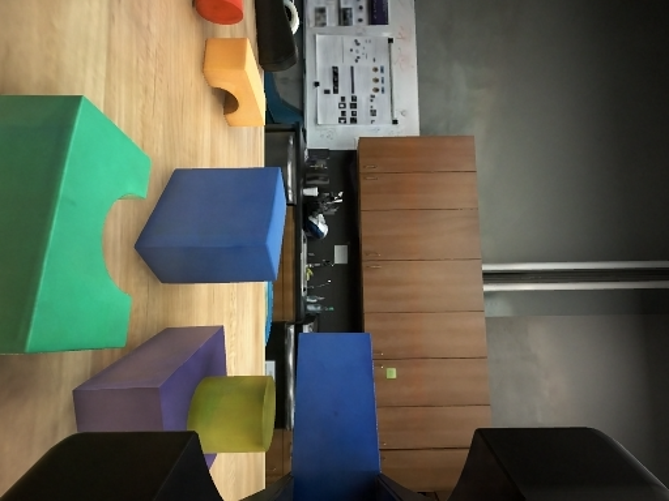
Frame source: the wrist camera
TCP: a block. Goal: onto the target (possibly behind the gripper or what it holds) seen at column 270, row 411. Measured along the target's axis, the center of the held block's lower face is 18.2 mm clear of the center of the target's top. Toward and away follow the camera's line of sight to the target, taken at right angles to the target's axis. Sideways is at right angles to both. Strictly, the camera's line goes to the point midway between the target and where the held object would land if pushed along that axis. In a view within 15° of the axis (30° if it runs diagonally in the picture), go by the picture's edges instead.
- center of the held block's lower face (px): (300, 422)
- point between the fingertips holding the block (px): (332, 480)
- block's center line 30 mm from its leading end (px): (356, 421)
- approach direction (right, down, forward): [-1.00, 0.02, 0.00]
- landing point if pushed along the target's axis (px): (267, 423)
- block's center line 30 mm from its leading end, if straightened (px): (356, 420)
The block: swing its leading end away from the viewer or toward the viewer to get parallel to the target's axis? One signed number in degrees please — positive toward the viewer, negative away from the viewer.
-1
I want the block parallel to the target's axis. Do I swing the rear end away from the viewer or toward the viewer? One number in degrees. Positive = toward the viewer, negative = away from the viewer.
+1
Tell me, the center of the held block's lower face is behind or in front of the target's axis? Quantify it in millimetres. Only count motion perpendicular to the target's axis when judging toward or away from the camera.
Unclear from this view: probably between 12.0 mm in front and 4.0 mm behind. I'd look again from closer, or from another side.
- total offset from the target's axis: 8.0 mm
